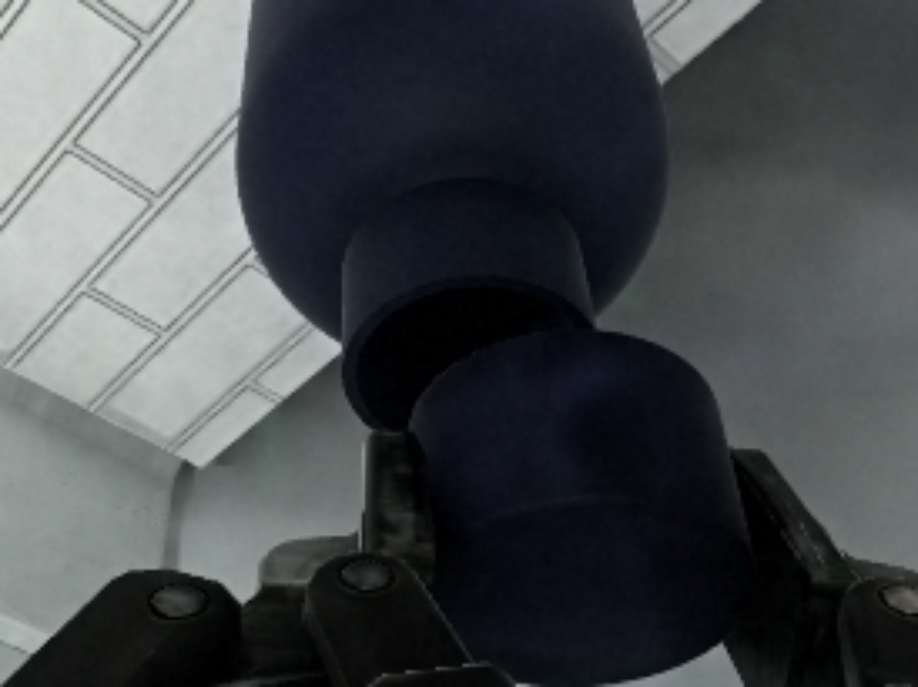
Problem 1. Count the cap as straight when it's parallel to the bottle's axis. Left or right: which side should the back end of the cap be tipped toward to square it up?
Right
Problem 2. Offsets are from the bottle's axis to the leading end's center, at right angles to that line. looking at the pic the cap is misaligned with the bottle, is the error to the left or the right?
to the right
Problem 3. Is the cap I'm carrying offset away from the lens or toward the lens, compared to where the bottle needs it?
It's offset away from the lens.
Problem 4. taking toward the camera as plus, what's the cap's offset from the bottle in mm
-5.2 mm
